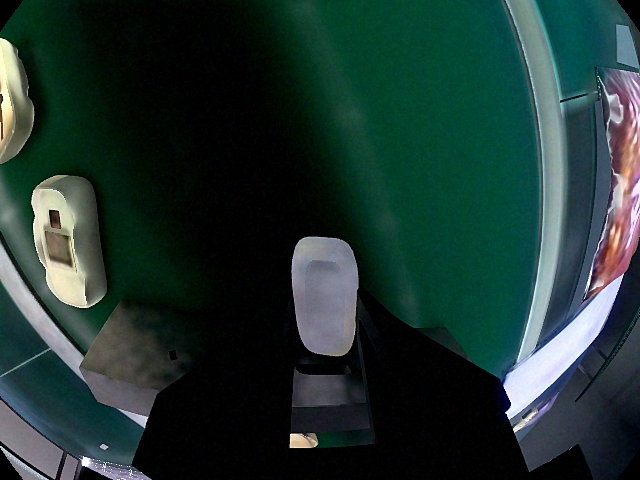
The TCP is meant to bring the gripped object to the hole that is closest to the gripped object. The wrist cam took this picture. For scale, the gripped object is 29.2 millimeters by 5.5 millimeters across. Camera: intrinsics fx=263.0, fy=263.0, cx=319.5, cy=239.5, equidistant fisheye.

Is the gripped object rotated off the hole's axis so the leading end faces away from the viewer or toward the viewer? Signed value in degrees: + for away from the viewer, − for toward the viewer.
12

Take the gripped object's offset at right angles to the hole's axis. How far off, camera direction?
5.6 mm too far from the camera.

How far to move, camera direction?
5.6 mm toward the camera.

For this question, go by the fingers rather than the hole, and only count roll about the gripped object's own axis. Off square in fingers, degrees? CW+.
+13°

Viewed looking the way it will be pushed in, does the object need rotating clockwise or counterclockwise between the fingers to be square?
counterclockwise

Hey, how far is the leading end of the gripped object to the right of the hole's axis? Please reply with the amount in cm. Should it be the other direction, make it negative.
-0.22

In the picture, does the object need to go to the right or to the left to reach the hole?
It needs to go to the right.

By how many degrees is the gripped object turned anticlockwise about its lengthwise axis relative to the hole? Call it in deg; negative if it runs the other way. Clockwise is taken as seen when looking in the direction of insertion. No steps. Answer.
-22

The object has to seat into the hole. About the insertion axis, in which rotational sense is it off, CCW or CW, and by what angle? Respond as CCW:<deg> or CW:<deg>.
CW:22

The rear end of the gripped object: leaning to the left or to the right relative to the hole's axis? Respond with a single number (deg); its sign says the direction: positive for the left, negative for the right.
12

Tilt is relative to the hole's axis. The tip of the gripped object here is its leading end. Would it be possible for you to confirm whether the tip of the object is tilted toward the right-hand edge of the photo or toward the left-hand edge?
It is tilted toward the right-hand edge.

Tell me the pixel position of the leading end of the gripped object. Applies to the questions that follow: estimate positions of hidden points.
(326, 352)

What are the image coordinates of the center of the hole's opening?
(323, 369)

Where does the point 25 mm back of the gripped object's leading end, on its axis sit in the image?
(325, 322)

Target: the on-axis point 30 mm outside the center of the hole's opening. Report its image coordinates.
(338, 330)

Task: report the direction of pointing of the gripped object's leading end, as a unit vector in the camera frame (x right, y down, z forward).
[0.03, 0.87, 0.49]

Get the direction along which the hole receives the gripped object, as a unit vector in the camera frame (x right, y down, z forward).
[-0.23, 0.91, 0.35]

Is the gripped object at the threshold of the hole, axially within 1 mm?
no

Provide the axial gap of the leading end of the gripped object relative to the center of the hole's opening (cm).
0.76

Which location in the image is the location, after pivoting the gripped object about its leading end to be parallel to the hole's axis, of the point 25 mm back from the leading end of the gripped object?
(338, 318)

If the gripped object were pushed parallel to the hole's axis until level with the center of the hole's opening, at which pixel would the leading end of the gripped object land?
(322, 361)
